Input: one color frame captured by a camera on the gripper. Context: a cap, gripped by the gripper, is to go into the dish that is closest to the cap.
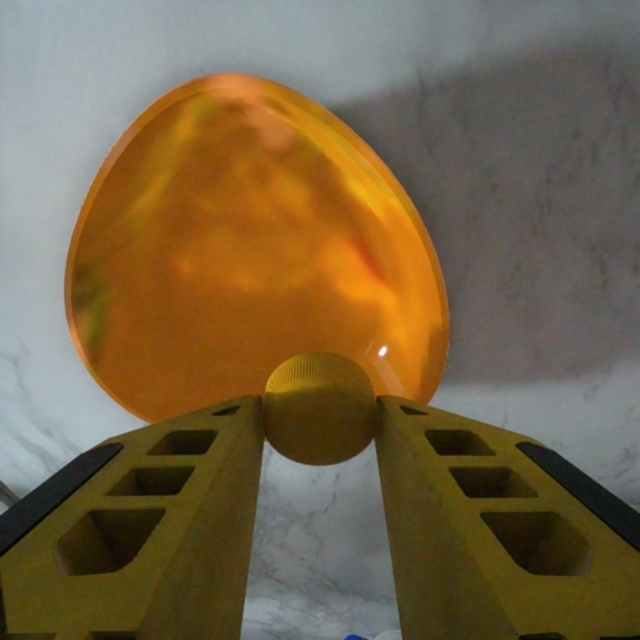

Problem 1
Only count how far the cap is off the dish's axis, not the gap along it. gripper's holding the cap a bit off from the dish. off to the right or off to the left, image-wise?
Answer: to the right
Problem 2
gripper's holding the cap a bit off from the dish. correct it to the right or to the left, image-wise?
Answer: to the left
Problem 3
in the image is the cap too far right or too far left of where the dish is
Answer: too far right
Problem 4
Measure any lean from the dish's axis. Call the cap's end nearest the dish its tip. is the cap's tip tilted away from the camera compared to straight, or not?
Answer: yes
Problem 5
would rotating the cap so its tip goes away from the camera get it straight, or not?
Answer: no
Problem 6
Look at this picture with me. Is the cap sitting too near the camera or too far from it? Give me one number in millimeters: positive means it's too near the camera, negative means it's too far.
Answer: -14.7 mm
